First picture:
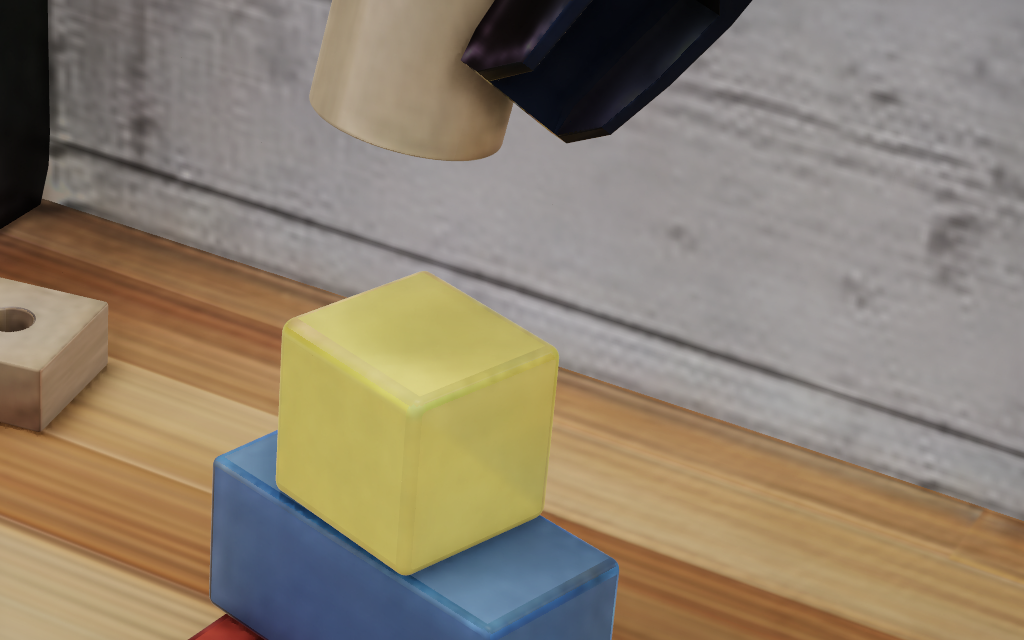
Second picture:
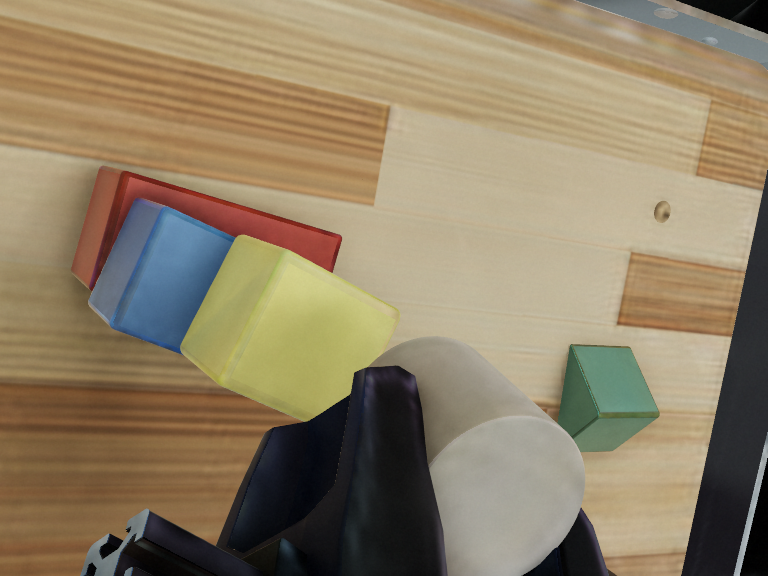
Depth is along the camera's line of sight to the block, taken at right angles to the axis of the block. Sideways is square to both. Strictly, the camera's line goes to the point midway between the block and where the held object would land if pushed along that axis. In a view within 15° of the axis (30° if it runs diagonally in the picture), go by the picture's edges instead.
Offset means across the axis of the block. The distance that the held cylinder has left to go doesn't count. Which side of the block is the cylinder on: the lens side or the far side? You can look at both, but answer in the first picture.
the far side

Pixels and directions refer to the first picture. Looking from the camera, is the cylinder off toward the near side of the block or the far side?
Far side

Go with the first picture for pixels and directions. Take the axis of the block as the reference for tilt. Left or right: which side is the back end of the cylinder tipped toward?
Right

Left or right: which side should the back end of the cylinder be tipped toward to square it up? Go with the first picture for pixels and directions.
Left

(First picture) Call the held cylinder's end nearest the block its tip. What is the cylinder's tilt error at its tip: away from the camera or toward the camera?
The tip is off by 6° toward the camera.

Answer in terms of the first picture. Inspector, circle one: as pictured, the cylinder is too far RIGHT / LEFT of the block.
Left
